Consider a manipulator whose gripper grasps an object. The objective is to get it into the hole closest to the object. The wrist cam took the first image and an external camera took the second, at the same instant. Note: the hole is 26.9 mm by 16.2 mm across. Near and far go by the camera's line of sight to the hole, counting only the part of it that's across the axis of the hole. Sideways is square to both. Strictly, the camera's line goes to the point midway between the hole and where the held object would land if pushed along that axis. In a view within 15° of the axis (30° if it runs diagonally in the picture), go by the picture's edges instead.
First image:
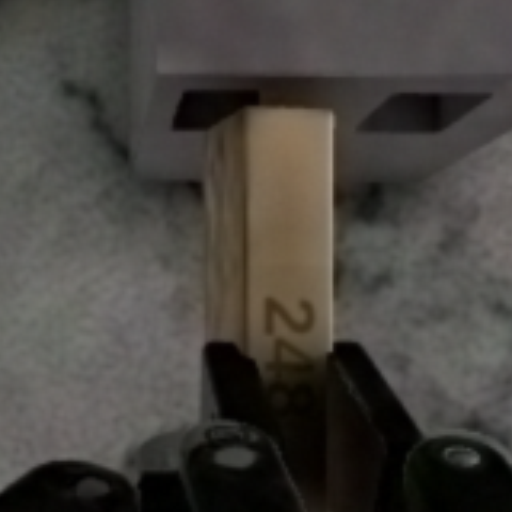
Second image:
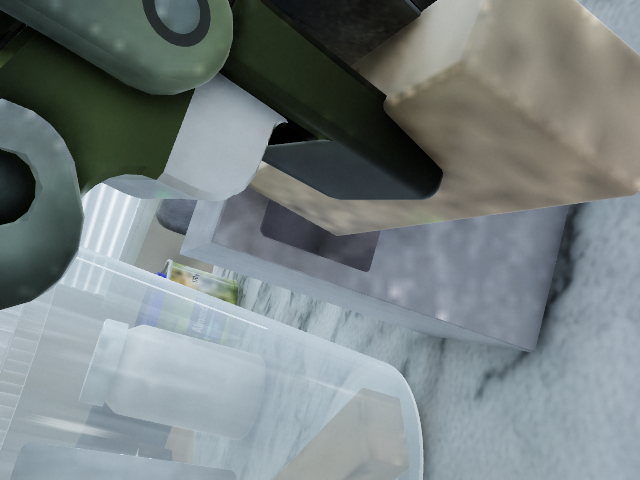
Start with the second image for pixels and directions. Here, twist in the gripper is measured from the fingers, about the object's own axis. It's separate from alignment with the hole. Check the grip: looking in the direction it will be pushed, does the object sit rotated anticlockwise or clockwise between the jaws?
It sits rotated clockwise between the jaws.
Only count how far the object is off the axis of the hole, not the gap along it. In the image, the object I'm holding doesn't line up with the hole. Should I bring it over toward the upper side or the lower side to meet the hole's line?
lower
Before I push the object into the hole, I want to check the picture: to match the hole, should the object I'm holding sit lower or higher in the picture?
lower
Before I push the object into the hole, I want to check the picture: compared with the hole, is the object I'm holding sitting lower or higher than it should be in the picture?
higher
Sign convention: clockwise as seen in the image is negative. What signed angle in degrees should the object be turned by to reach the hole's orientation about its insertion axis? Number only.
8
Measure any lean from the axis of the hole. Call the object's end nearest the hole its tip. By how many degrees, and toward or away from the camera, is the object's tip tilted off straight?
3 degrees, toward the camera.
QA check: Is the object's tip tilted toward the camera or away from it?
The tip is tilted 3° toward the camera.
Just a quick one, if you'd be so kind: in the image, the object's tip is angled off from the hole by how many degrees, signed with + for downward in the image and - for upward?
-3°
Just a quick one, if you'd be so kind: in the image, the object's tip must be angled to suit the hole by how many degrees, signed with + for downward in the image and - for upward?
+3°
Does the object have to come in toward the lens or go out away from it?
out
